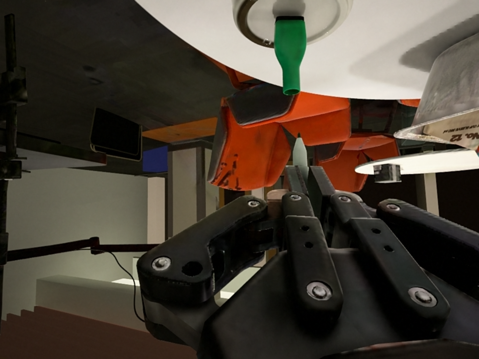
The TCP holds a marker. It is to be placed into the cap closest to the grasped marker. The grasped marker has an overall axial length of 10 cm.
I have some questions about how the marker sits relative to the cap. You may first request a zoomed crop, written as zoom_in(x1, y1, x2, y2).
zoom_in(220, 50, 350, 180)
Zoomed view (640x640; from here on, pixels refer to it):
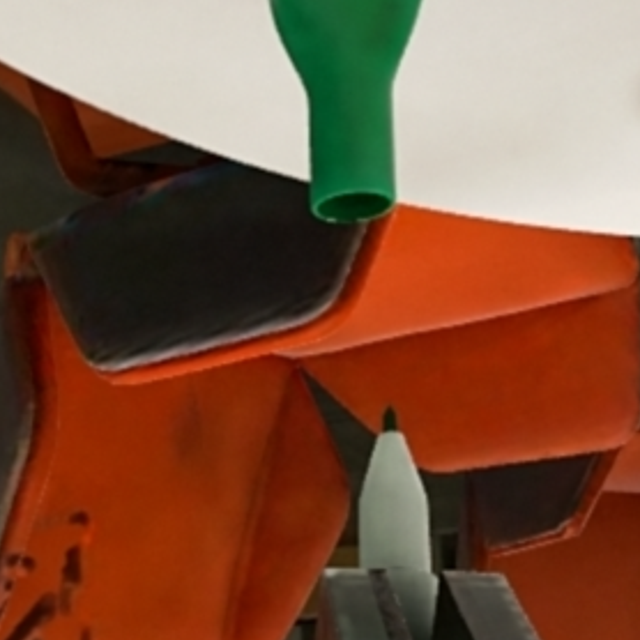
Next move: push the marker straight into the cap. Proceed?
No. Swing the marker's rear end 14 degrees away from the viewer, pivoting on its leading end. Move the marker 4 mm to the left and 5 mm toward the viewer. Then push it straight in.
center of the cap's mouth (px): (353, 206)
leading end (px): (389, 401)
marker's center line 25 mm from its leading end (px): (395, 583)
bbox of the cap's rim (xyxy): [316, 191, 391, 220]
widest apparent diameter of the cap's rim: 75 px
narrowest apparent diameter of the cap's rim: 28 px
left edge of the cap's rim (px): (316, 210)
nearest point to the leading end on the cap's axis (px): (360, 392)
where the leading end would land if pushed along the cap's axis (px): (382, 219)
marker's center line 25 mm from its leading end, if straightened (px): (396, 595)
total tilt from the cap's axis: 14 degrees
